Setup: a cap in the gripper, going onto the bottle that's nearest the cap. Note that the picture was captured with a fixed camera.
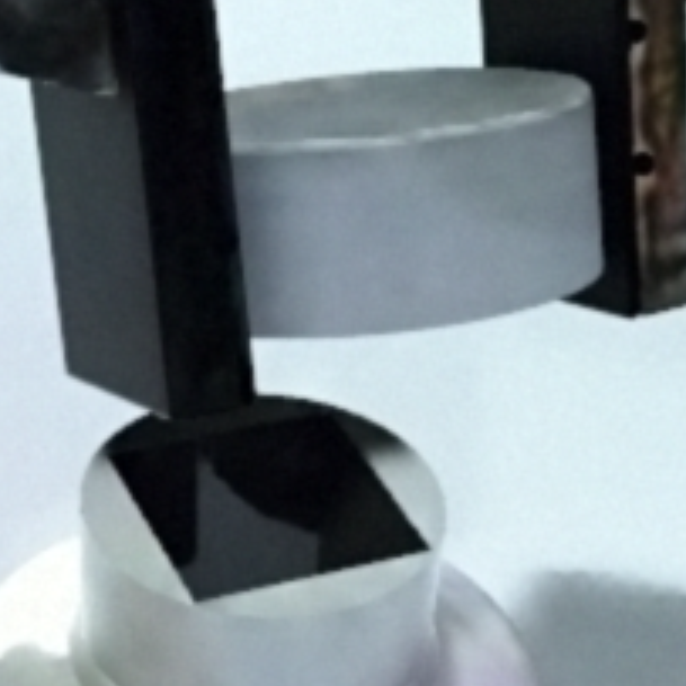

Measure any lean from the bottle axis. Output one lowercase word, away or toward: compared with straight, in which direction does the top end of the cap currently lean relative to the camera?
away
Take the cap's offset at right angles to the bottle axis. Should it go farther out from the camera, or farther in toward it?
Farther in toward the camera, 15 mm.
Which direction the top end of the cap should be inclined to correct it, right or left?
It should be inclined to the right.
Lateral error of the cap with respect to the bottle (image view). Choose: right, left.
Right
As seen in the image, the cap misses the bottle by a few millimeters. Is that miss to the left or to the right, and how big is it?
To the right, 8 mm
